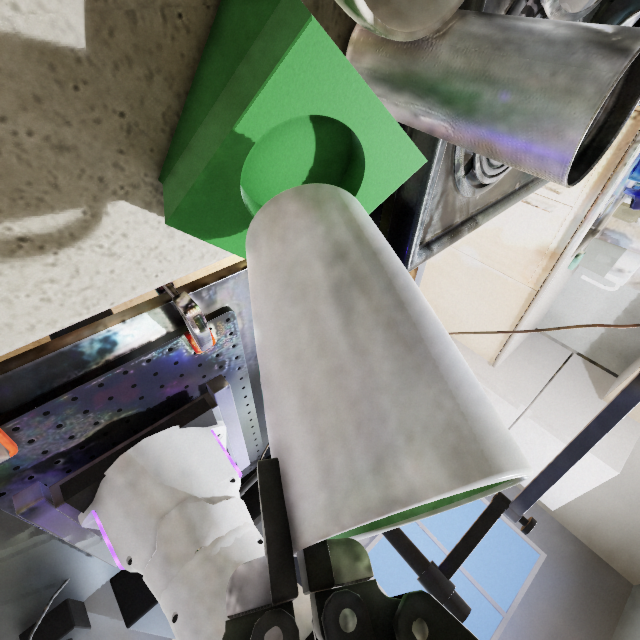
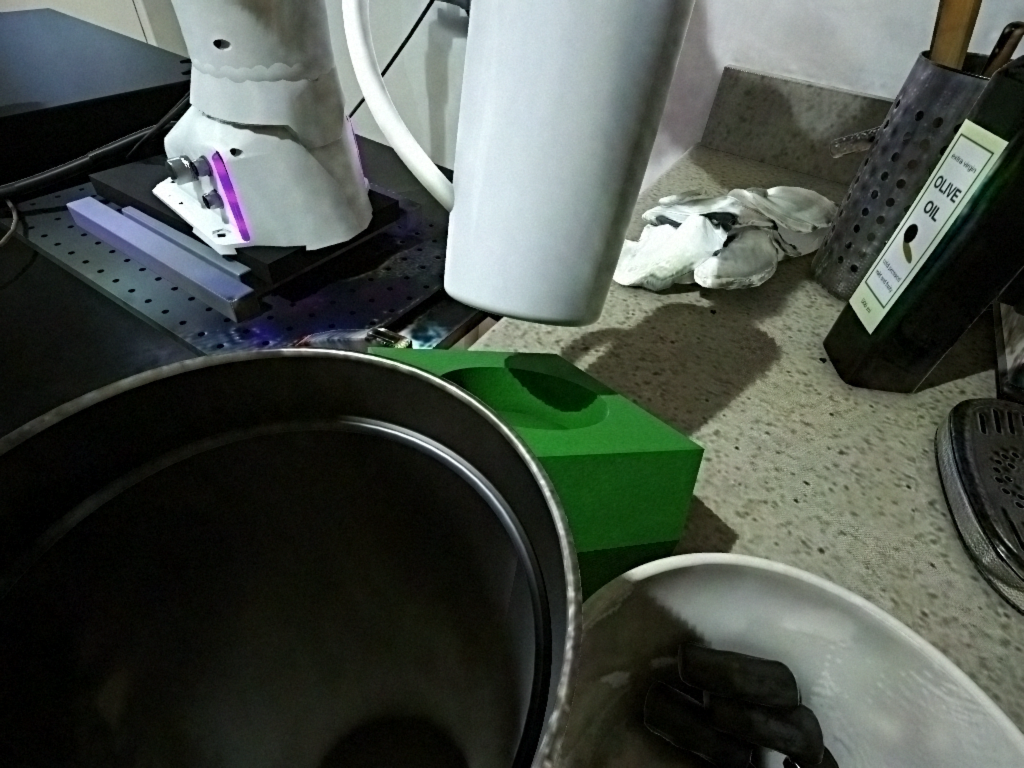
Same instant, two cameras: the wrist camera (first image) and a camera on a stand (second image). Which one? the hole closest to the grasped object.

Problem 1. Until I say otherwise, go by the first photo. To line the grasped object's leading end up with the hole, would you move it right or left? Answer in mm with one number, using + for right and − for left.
11.5
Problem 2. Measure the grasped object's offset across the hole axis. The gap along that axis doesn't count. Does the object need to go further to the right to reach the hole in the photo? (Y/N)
Y
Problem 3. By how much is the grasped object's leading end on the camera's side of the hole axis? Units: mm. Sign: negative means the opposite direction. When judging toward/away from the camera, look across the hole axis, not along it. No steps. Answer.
-6.9
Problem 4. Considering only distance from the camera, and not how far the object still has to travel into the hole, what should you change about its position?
Move it closer to the camera
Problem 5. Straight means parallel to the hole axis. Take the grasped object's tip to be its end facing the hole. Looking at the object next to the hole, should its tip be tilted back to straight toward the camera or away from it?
Its tip should be tilted back toward the camera.
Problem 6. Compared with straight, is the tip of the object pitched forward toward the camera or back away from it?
The tip is pitched back away from the camera.
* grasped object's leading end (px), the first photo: [306, 237]
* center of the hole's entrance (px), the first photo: [304, 182]
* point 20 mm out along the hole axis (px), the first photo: [313, 202]
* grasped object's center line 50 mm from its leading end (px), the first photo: [329, 300]
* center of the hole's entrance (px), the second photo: [521, 393]
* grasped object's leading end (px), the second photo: [521, 306]
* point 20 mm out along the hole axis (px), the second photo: [528, 351]
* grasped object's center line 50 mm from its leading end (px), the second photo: [544, 191]
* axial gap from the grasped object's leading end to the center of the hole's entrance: 37.2 mm
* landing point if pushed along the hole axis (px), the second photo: [510, 384]
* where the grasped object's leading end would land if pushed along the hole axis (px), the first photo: [291, 198]
